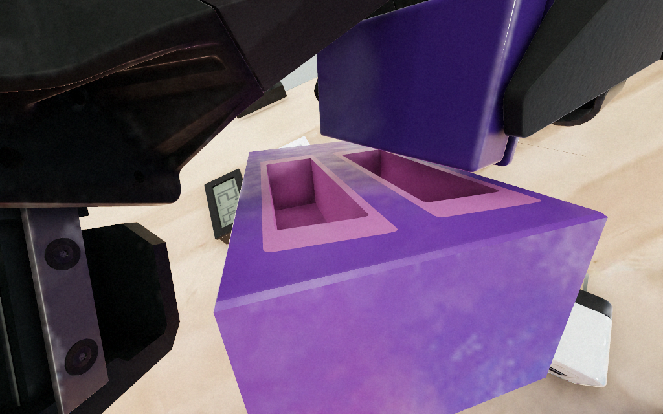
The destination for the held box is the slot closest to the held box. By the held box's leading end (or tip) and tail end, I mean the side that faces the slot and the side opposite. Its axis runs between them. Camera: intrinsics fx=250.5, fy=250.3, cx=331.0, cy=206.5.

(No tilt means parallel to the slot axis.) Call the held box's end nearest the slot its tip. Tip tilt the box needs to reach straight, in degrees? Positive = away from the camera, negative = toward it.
-3°
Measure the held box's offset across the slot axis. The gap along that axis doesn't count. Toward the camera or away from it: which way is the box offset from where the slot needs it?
Toward
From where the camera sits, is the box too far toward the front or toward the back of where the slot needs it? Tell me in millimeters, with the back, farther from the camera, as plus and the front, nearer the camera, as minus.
-2.9 mm
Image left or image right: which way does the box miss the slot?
Image left
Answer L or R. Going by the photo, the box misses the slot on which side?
L
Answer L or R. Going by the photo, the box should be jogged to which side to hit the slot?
R
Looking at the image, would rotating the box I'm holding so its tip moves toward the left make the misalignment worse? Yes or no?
Yes
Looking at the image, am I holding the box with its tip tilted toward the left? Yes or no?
Yes
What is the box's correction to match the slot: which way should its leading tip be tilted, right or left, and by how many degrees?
Right, 3 degrees
